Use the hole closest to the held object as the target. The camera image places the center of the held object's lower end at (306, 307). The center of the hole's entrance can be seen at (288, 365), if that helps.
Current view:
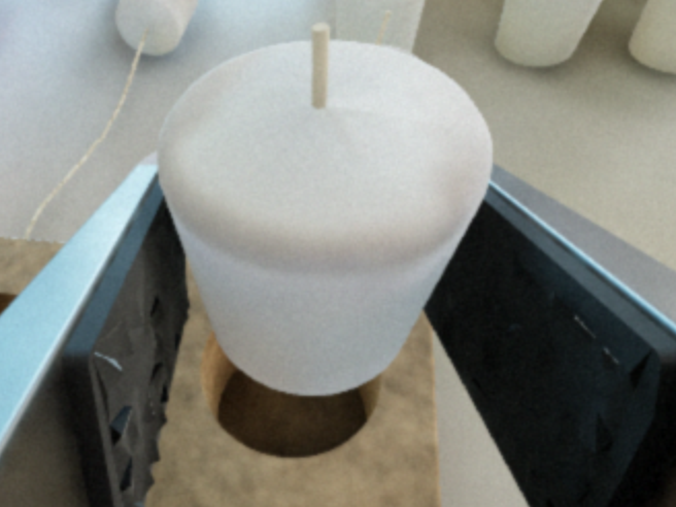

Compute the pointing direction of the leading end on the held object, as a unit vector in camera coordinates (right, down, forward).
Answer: [0.08, 0.61, 0.79]
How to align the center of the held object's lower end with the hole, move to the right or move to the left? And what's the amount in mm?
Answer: 3.5 mm left
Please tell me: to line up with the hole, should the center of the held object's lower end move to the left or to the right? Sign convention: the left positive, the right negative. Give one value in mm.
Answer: +3.5
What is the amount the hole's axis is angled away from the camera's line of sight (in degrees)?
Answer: 25
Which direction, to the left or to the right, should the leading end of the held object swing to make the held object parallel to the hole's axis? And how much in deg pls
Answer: 1 deg right
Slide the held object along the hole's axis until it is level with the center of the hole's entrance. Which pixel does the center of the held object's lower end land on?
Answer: (305, 365)
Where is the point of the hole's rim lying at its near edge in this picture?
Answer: (288, 458)
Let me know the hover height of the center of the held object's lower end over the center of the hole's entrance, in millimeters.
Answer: 23.5
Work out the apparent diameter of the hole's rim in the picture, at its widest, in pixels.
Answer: 182
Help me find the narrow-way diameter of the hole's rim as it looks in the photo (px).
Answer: 167
